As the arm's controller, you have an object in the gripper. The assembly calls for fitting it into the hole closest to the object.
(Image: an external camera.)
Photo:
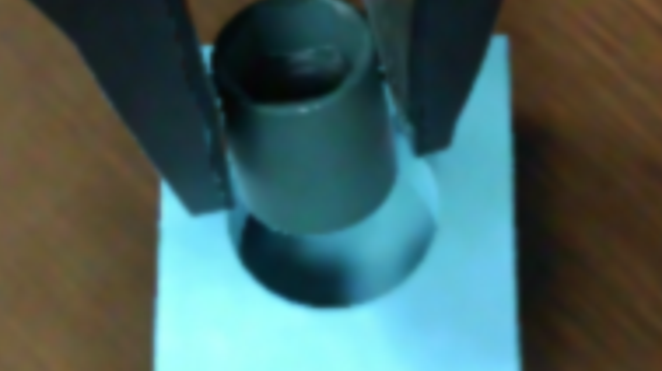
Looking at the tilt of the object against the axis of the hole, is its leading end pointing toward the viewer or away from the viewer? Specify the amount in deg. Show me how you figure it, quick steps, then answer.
Leading end at [318, 175]
10 mm back along its center line: [304, 109]
If it were straight, that would be at [310, 132]
The difference has a component of 24.6 px away from the viewer
At about 9.38 px/mm, that's 24.6 / 9.38 = 2.6 mm
Its rear end leans asin(2.6 / 10) = 15° that way, so its leading end points toward the viewer
=> Toward, 15°
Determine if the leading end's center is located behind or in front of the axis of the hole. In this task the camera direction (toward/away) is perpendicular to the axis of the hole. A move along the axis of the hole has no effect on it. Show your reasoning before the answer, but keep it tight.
Leading end at [318, 175], hole at [331, 208]
Gap along the axis ≈ 3.3 mm
Pushed straight in, it lands at [320, 188]
Its miss has a component of 21.7 px away from the viewer
Scale that way ≈ 9.02 px/mm
Offset = 21.7 / 9.02 = 2.4 mm
=> Behind
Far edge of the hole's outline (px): [314, 114]
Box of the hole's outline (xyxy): [226, 113, 438, 308]
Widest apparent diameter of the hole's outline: 213 px
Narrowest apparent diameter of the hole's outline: 194 px
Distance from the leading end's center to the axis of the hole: 2.5 mm
